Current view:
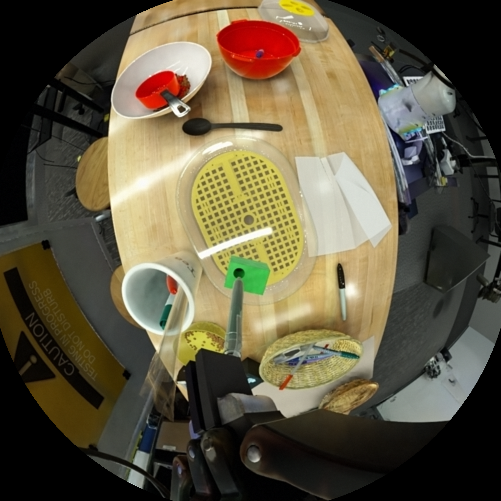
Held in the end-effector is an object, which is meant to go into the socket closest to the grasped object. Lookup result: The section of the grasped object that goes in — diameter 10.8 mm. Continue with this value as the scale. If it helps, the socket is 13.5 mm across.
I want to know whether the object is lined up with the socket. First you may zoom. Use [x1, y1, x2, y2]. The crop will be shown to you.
[180, 230, 280, 330]
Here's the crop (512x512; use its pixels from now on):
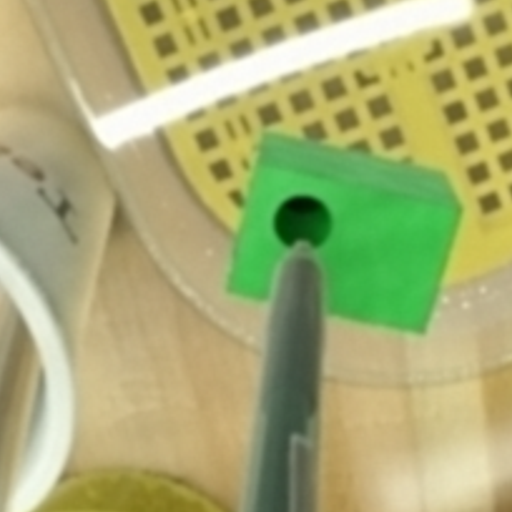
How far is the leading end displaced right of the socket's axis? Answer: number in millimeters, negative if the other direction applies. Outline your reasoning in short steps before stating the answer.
Leading end at (303, 245), socket at (302, 223)
Gap along the axis ≈ 2.4 mm
Pushed straight in, it lands at (303, 242)
Its miss has a component of 0.5 px right
Scale that way ≈ 4.42 px/mm
Offset = 0.5 / 4.42 = 0.1 mm
Answer: +0.1
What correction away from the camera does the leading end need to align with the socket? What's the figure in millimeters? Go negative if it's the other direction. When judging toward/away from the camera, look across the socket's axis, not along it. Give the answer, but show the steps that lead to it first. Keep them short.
Leading end at (303, 245), socket at (302, 223)
Gap along the axis ≈ 2.4 mm
Pushed straight in, it lands at (303, 242)
Its miss has a component of 18.8 px farther from the camera
Scale that way ≈ 4.13 px/mm
Offset = 18.8 / 4.13 = 4.6 mm
Answer: -4.6
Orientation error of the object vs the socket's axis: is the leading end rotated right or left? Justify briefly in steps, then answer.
Leading end at (303, 245)
50 mm back along its center line: (293, 350)
If it were straight, that would be at (302, 349)
The difference has a component of 9.0 px left
At about 5.74 px/mm, that's 9.0 / 5.74 = 1.6 mm
Its back end leans asin(1.6 / 50) = 2° that way, so its leading end points right
Answer: Right
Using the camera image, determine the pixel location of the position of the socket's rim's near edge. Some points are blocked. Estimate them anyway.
(303, 194)
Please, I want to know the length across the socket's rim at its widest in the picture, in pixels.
60 px
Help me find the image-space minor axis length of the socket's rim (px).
56 px
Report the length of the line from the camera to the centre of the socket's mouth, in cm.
21.0 cm
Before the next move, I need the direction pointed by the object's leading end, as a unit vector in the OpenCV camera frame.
[-0.03, -0.22, 0.97]
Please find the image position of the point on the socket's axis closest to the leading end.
(302, 226)
